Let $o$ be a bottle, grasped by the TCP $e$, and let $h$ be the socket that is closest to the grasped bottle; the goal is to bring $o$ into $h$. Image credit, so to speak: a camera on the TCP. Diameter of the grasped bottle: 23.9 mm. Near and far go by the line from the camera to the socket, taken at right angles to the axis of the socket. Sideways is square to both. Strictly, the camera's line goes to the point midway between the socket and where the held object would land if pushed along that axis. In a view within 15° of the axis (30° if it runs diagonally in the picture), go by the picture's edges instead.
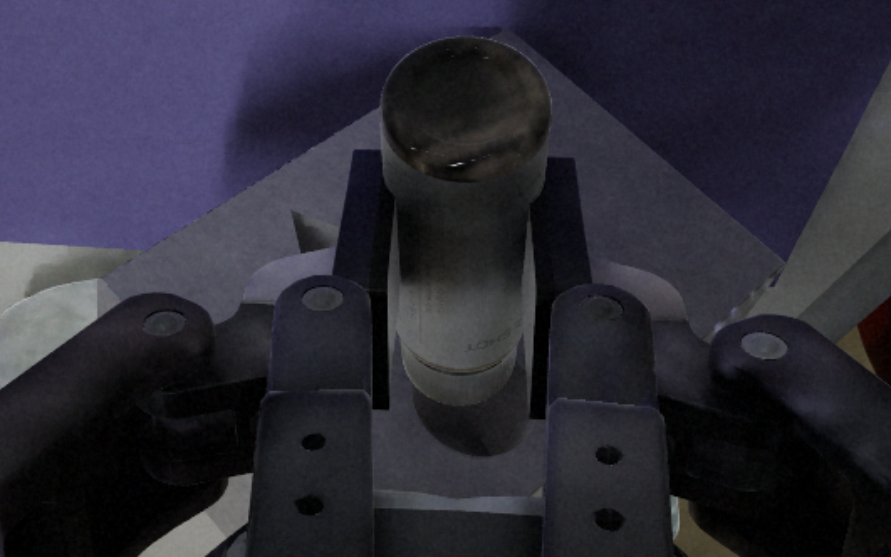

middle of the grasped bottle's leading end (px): (458, 355)
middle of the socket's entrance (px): (474, 396)
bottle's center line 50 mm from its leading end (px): (462, 207)
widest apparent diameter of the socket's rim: 130 px
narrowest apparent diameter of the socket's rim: 110 px
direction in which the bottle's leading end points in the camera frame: [0.06, 0.59, 0.81]
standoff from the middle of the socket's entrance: 0.031 m
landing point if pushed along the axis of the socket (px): (424, 430)
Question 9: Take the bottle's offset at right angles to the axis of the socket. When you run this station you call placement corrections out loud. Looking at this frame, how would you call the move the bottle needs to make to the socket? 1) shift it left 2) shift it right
2
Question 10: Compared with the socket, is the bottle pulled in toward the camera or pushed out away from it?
Pulled in
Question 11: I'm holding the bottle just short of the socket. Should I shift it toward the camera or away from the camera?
I should shift it away from the camera.
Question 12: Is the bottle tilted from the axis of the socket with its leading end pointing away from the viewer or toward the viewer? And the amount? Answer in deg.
away, 7°
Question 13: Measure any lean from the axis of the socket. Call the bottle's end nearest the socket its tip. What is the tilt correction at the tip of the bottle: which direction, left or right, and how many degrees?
Left, 10°
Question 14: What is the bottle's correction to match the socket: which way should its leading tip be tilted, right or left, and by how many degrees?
Left, 10 degrees
